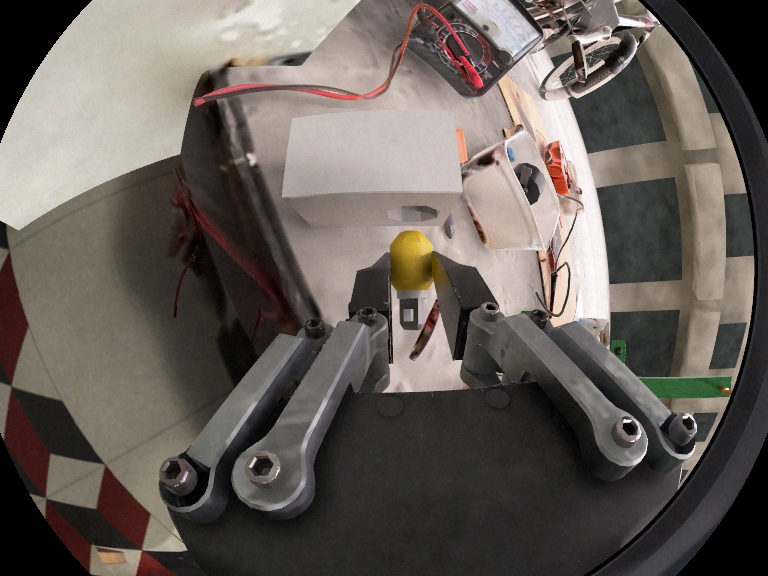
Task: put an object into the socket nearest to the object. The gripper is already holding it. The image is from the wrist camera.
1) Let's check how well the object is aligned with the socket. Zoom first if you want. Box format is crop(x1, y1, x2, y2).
crop(330, 160, 550, 380)
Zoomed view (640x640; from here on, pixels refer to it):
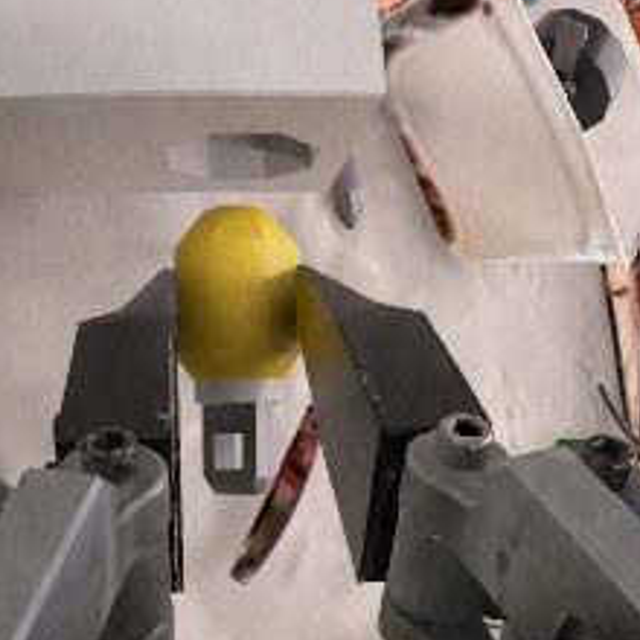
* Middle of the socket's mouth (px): (242, 158)
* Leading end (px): (234, 212)
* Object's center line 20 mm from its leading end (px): (236, 331)
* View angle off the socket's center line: 72 degrees
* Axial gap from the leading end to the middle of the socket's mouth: 10.0 mm
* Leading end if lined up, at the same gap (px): (243, 214)
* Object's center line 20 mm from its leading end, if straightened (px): (236, 331)
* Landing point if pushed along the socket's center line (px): (232, 155)
